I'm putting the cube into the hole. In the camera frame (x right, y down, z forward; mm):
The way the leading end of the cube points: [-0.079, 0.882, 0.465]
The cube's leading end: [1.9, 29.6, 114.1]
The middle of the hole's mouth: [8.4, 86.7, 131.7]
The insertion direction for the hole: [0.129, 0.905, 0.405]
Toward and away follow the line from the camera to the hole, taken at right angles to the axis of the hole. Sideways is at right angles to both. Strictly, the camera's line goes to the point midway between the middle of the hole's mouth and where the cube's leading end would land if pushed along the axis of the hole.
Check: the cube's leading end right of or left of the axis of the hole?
Right
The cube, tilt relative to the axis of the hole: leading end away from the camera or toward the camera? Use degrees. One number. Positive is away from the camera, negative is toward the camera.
+5
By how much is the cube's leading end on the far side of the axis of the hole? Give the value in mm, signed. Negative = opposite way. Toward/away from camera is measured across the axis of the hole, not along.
+7.2
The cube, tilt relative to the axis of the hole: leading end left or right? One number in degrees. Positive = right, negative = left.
-12
